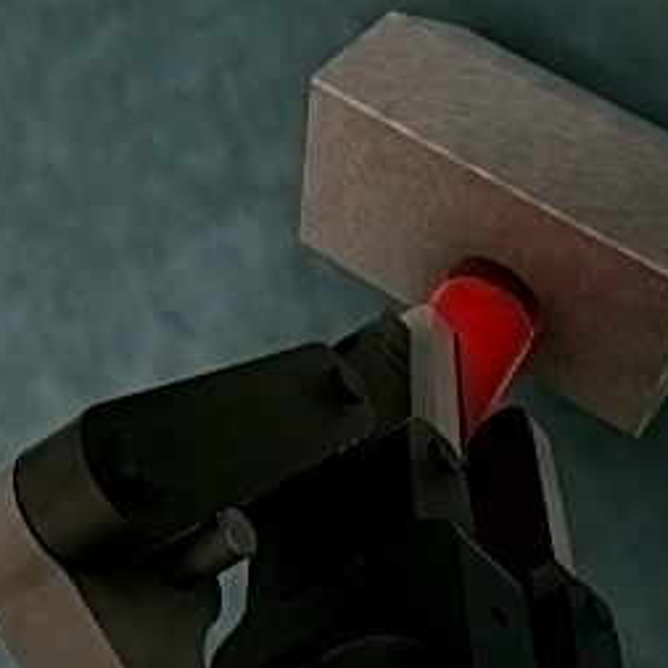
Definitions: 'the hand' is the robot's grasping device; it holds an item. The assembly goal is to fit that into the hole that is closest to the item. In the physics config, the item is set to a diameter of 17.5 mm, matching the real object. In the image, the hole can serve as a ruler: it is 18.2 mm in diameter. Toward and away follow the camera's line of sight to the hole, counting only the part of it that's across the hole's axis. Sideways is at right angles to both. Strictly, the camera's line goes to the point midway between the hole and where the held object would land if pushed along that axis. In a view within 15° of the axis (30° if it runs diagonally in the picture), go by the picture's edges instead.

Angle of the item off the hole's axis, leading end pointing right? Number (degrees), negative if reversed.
-6
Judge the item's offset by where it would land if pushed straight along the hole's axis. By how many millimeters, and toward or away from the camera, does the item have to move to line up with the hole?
1.7 mm toward the camera.
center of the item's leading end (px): [486, 313]
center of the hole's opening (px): [494, 300]
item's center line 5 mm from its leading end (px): [472, 334]
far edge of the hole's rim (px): [473, 324]
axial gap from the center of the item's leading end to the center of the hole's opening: 2.0 mm
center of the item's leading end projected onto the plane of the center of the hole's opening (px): [492, 306]
